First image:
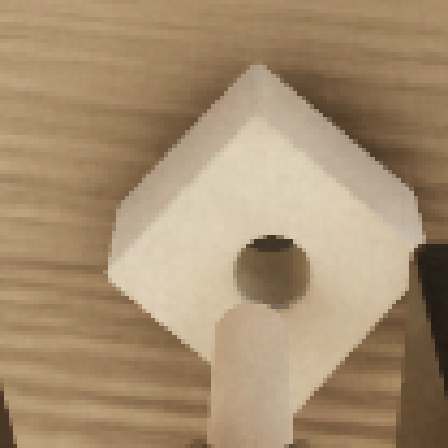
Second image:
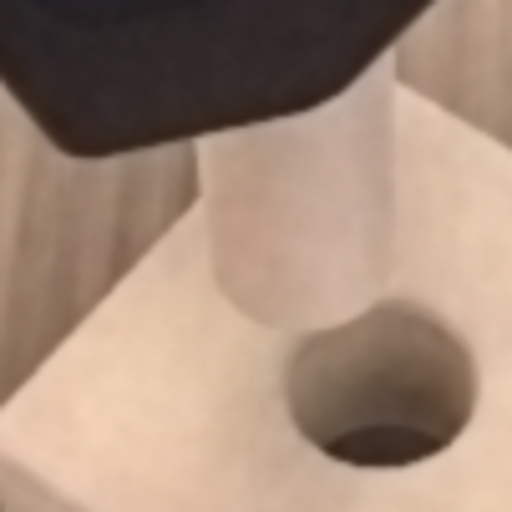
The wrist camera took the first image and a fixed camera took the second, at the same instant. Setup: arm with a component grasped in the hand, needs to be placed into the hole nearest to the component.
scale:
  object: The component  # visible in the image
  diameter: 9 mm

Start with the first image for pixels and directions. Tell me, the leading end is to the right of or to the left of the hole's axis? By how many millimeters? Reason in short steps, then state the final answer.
Leading end at (251, 336), hole at (272, 274)
Gap along the axis ≈ 7.5 mm
Pushed straight in, it lands at (251, 299)
Its miss has a component of 21.5 px to the left
Scale that way ≈ 8.04 px/mm
Offset = 21.5 / 8.04 = 2.7 mm
Final answer: left, 2.7 mm
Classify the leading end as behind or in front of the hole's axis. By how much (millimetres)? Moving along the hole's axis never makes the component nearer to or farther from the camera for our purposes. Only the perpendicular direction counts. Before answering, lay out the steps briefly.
The first image: leading end at (251, 336), hole at (272, 274)
The second image: leading end at (303, 256), hole at (380, 378)
Let g be the gap along the axis, d the offset away from the first image's camera, and s the offset to the right in the first image
s ≈ -2.7 mm
In the first image it looks 6.7 mm out along the axis: 0.51 g + 0.86 d + 0.01 s = 6.7
In the second image it looks -3.4 mm across the axis (right is positive): -1.0 d + 0.04 s = -3.4
Solving: g = 7.6 mm, d = 3.3 mm
Final answer: behind, 3.3 mm
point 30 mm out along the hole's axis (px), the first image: (277, 440)
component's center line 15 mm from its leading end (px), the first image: (250, 420)
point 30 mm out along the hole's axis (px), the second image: (362, 6)
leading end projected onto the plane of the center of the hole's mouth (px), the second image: (310, 337)
